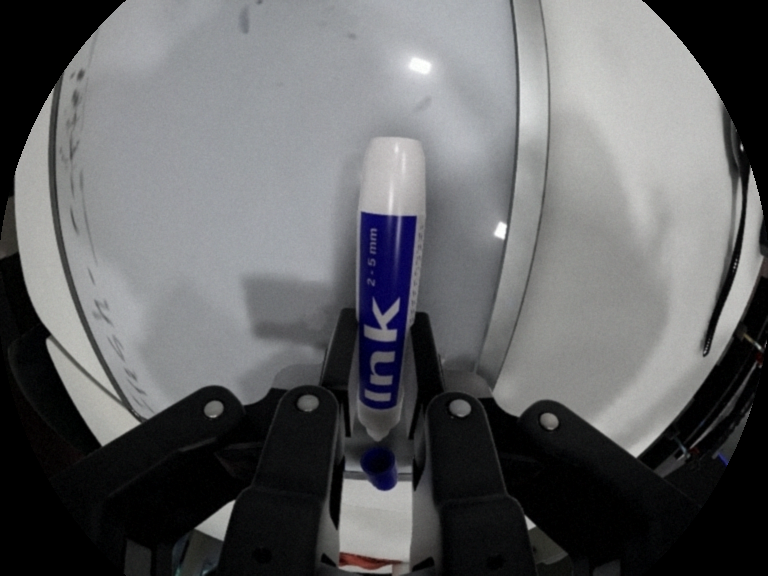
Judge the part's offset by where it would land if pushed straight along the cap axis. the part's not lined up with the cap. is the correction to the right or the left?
to the left
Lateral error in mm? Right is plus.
3.6 mm
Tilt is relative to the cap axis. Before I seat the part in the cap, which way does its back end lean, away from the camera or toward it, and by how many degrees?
Toward the camera, by 4 degrees.
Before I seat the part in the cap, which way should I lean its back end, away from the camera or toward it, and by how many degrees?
Away from the camera, by 4 degrees.
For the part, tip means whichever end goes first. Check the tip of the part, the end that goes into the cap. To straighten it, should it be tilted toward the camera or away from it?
Toward the camera
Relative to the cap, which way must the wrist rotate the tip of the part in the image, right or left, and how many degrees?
Right, 11 degrees
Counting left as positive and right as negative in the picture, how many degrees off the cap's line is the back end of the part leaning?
-11°
